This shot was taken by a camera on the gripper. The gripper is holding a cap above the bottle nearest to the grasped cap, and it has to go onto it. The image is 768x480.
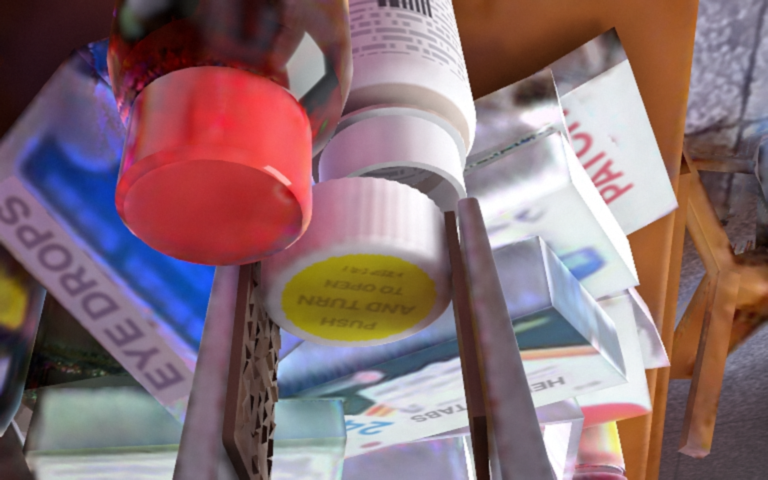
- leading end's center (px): [355, 239]
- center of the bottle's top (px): [394, 211]
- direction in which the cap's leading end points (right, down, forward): [-0.07, -0.79, 0.62]
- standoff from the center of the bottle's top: 7.9 mm
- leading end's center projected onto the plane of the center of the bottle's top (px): [352, 209]
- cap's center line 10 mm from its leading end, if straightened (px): [358, 279]
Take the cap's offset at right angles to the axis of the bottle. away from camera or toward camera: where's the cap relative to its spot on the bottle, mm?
toward camera, 2.1 mm
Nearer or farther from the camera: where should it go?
farther
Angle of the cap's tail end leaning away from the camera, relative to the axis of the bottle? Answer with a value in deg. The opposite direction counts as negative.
0
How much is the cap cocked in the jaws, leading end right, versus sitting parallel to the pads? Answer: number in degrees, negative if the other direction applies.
-1
